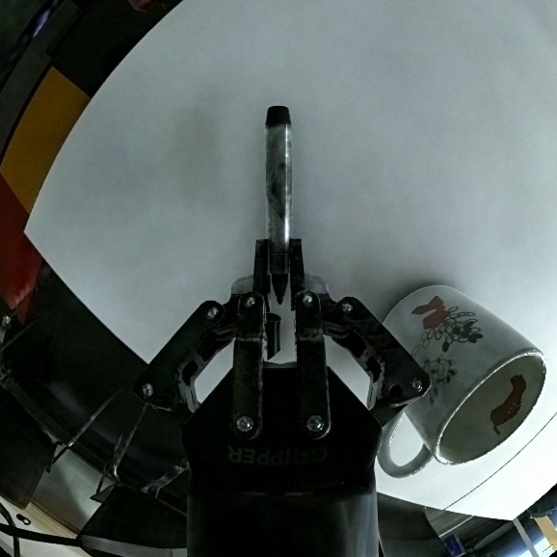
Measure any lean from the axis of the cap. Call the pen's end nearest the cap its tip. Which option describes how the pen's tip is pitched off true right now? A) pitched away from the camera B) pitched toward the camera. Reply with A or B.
A
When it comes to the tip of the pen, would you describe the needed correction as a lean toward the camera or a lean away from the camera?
Toward
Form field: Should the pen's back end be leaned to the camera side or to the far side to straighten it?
The back end should be leaned 7° to the far side.
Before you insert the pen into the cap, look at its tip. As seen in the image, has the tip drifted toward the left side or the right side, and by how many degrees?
The right side, 11 degrees
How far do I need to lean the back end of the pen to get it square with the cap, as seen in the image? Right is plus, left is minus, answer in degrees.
11°
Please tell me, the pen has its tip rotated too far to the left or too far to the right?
Too far to the right.
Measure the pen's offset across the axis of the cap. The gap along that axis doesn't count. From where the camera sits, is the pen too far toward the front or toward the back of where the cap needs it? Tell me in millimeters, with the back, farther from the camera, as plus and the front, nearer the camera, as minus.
-12 mm
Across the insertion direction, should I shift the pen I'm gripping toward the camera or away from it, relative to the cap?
I should shift it away from the camera.
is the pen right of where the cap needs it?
yes
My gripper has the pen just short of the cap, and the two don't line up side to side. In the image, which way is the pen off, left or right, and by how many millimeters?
Right, 5 mm
